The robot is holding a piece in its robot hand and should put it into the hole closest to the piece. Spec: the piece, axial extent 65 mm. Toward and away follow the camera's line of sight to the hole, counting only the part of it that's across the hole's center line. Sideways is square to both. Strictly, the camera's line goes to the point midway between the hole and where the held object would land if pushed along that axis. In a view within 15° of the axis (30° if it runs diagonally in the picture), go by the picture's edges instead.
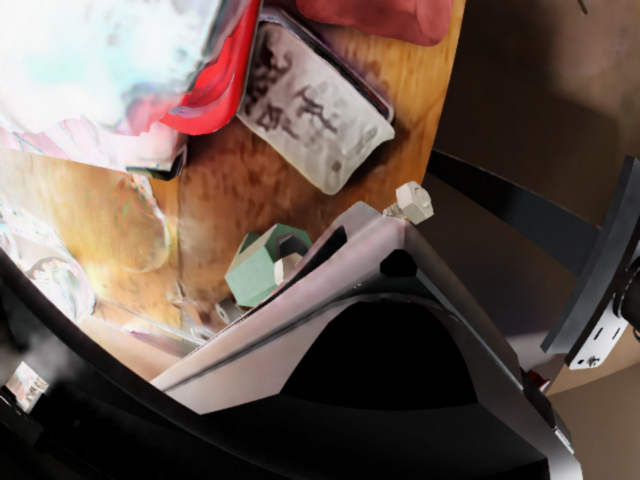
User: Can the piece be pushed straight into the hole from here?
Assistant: No. Shift the piece 7 mm toward the top of the picture and 12 mm further from the camera. Then slide it straight in.

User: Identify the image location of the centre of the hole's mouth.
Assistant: (294,253)

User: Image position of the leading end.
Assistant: (289,276)

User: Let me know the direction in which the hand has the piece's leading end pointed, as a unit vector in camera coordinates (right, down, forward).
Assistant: [-0.64, 0.42, 0.64]

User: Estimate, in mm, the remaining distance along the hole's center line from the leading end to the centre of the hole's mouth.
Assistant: 2 mm

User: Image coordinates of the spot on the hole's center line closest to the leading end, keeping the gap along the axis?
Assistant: (297,251)

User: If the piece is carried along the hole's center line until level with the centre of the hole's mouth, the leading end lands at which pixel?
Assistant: (286,278)

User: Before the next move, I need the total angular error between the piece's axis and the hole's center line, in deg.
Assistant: 0
